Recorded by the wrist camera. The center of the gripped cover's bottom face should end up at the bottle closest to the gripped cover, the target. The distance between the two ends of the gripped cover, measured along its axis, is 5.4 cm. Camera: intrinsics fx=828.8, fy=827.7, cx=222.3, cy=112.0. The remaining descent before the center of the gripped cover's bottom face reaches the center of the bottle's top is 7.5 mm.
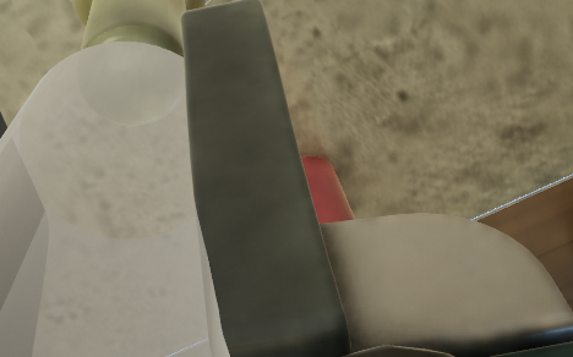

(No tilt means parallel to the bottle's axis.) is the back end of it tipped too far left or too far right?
left
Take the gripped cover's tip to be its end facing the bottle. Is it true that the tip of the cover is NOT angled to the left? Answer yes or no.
yes
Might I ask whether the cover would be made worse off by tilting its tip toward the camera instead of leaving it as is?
No
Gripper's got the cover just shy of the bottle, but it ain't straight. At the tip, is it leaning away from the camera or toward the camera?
Away
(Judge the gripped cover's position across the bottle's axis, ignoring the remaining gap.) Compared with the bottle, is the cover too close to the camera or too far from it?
Too far
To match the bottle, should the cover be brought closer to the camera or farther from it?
Closer
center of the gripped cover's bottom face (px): (126,144)
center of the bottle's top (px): (132,79)
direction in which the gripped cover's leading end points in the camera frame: [-0.01, -0.33, 0.95]
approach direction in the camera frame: [-0.07, -0.46, 0.89]
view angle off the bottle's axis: 25.0°
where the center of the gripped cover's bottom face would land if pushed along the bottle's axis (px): (128,109)
